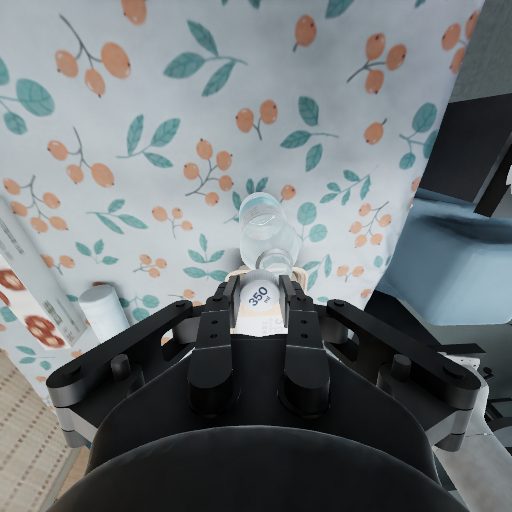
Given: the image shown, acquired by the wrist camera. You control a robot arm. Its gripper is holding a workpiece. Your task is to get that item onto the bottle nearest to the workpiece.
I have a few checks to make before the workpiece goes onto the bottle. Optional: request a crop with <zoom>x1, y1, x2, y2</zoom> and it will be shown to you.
<zoom>200, 250, 320, 370</zoom>
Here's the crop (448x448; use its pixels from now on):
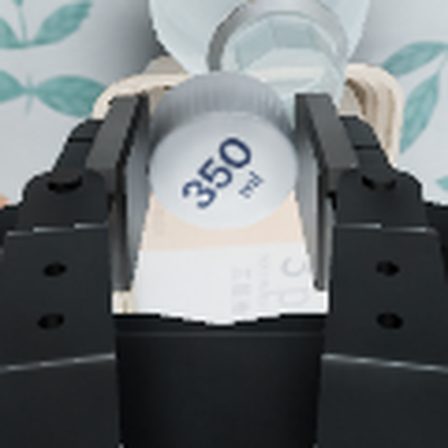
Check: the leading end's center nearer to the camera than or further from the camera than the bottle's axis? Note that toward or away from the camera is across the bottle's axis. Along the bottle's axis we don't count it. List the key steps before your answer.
Leading end at (220, 130), bottle at (288, 95)
Gap along the axis ≈ 3.0 mm
Pushed straight on, it lands at (218, 121)
Its miss has a component of 12.1 px further from the camera
Scale that way ≈ 3.81 px/mm
Offset = 12.1 / 3.81 = 3.2 mm
Answer: further
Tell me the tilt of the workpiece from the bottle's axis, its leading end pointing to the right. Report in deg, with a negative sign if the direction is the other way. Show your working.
Leading end at (220, 130)
10 mm back along its center line: (222, 160)
If it were straight, that would be at (224, 161)
The difference has a component of 1.4 px to the left
At about 5.04 px/mm, that's 1.4 / 5.04 = 0.3 mm
Its rear end leans asin(0.3 / 10) = 2° that way, so its leading end points to the right
Answer: 2
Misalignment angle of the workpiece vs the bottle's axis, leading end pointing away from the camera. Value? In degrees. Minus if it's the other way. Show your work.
Leading end at (220, 130)
10 mm back along its center line: (222, 160)
If it were straight, that would be at (224, 161)
The difference has a component of 1.1 px nearer to the camera
At about 3.92 px/mm, that's 1.1 / 3.92 = 0.3 mm
Its rear end leans asin(0.3 / 10) = 2° that way, so its leading end points further from the camera
Answer: 2
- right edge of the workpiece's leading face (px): (289, 117)
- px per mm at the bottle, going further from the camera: 3.9
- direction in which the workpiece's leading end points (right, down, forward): [-0.04, -0.48, 0.88]
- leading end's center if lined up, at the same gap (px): (290, 103)
